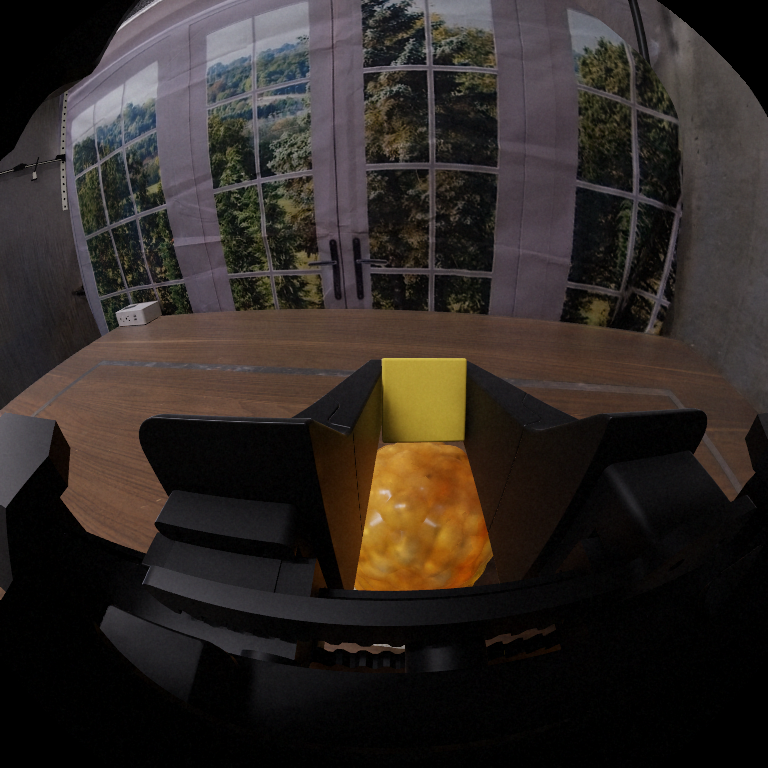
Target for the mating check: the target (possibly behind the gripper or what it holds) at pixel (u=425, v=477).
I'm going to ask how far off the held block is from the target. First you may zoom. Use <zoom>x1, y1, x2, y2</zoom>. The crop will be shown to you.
<zoom>280, 330, 500, 550</zoom>
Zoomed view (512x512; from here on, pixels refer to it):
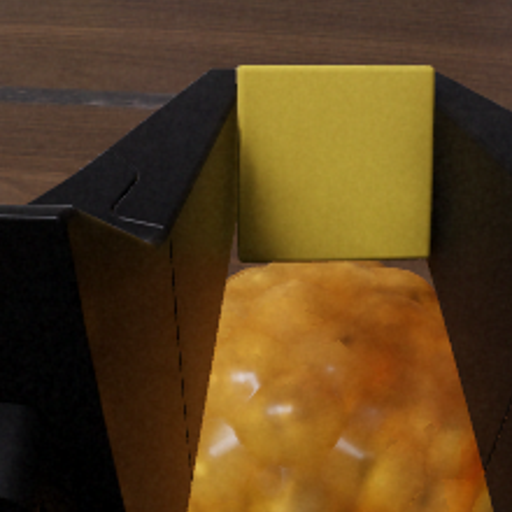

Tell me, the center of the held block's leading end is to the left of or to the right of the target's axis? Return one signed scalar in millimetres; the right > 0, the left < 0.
-3.1

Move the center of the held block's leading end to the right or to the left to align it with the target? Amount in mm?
3.1 mm right

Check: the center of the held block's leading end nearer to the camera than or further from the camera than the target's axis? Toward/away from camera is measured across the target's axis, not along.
nearer

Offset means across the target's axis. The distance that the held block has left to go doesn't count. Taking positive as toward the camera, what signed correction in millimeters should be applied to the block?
-9.2 mm

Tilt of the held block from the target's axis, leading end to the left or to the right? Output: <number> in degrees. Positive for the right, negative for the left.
+2

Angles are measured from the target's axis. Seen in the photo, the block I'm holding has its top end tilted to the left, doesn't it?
Yes

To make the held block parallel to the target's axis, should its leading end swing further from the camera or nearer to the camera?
further

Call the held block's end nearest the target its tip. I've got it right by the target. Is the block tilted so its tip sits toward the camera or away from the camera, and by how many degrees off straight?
Tip toward the camera, 27°
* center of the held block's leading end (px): (324, 241)
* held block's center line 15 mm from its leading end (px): (325, 135)
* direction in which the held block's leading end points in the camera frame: [0.00, 1.00, 0.07]
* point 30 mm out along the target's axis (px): (347, 210)
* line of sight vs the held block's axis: 77 degrees
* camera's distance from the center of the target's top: 13.6 cm
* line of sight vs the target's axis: 42 degrees
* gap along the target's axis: 31.3 mm
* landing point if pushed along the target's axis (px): (316, 382)
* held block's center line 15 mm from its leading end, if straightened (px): (328, 152)
